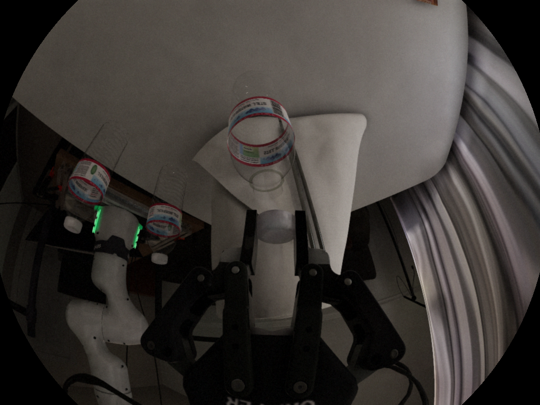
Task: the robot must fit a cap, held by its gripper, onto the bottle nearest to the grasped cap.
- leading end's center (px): (276, 220)
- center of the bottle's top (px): (268, 192)
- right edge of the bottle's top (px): (283, 190)
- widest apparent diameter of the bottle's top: 29 px
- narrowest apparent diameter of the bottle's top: 17 px
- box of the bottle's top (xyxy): [253, 182, 282, 200]
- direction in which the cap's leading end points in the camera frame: [0.03, -0.80, 0.61]
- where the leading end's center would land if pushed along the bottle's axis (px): (271, 192)
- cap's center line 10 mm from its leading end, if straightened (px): (278, 234)
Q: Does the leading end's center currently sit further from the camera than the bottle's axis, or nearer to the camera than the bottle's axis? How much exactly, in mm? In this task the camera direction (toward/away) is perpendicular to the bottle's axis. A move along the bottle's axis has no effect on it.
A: further, 0.7 mm
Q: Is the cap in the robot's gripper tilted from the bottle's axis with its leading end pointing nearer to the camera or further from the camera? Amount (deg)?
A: further, 6°
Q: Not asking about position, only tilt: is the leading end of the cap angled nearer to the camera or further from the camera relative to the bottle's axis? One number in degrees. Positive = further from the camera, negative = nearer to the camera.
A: 6
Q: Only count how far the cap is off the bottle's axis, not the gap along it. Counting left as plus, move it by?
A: 2.6 mm
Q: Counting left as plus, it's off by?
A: -2.6 mm
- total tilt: 10°
